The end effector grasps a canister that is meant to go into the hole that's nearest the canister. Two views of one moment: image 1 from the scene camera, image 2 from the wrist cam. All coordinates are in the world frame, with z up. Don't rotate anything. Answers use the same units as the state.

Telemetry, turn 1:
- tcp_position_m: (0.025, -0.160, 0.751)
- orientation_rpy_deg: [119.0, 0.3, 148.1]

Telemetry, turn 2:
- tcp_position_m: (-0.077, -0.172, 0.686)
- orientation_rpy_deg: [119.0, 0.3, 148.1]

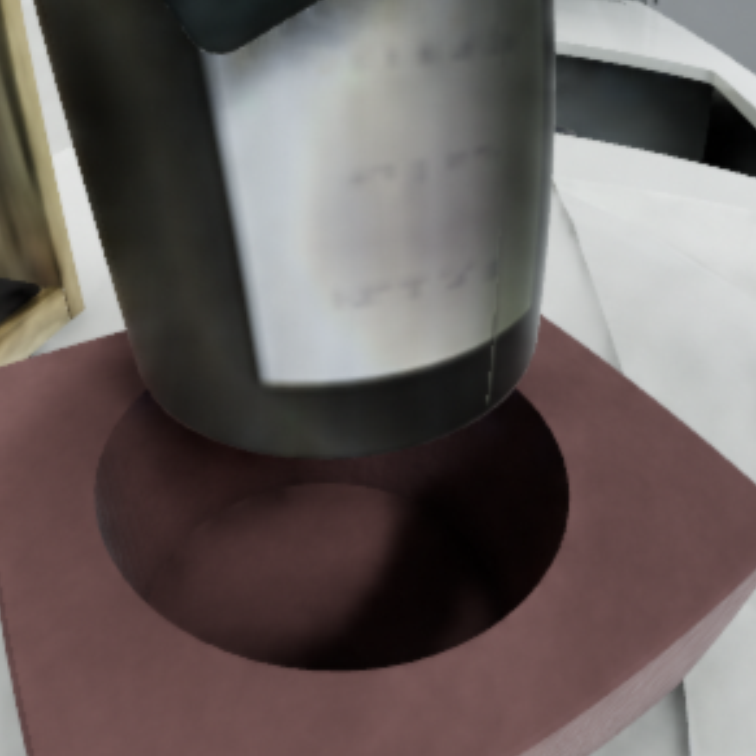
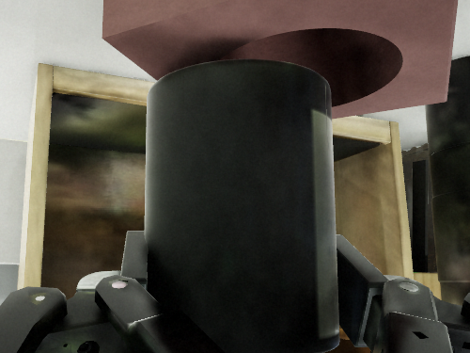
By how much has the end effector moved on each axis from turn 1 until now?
(-0.102, -0.012, -0.065)
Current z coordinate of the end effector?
0.686
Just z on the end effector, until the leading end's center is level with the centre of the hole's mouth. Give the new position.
(-0.077, -0.172, 0.680)
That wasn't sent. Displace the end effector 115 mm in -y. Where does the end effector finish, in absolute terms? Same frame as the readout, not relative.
(-0.077, -0.287, 0.686)
